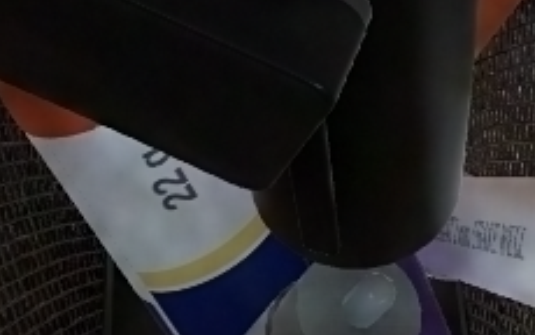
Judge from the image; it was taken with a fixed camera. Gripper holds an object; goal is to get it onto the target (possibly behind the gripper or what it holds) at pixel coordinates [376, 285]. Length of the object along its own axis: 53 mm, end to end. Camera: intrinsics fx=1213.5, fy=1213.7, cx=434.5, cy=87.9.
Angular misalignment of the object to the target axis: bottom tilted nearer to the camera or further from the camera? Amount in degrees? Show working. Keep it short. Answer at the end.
Bottom at x=356, y=173
10 mm back along its center line: x=356, y=114
If it were straight, that would be at x=356, y=111
The difference has a component of 2.5 px nearer to the camera
At about 10.35 px/mm, that's 2.5 / 10.35 = 0.2 mm
Its top leans asin(0.2 / 10) = 1° that way, so its bottom points further from the camera
Answer: 1° further

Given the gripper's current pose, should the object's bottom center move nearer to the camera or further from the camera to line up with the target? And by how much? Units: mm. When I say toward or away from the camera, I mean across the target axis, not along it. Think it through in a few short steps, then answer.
Bottom at x=356, y=173, target at x=376, y=285
Gap along the axis ≈ 22.2 mm
Pushed straight on, it lands at x=356, y=281
Its miss has a component of 4.1 px further from the camera
Scale that way ≈ 8.91 px/mm
Offset = 4.1 / 8.91 = 0.5 mm
Answer: 0.5 mm nearer

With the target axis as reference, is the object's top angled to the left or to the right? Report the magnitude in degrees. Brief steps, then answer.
Bottom at x=356, y=173
10 mm back along its center line: x=356, y=114
If it were straight, that would be at x=356, y=111
The difference has a component of 0.1 px to the left
At about 12.35 px/mm, that's 0.1 / 12.35 = 0.0 mm
Its top leans asin(0.0 / 10) = 0° that way
Answer: 0°

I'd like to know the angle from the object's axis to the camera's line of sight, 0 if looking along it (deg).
29

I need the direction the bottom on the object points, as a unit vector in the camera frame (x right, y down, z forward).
[-0.05, 0.54, 0.84]

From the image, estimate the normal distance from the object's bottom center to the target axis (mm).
2.1
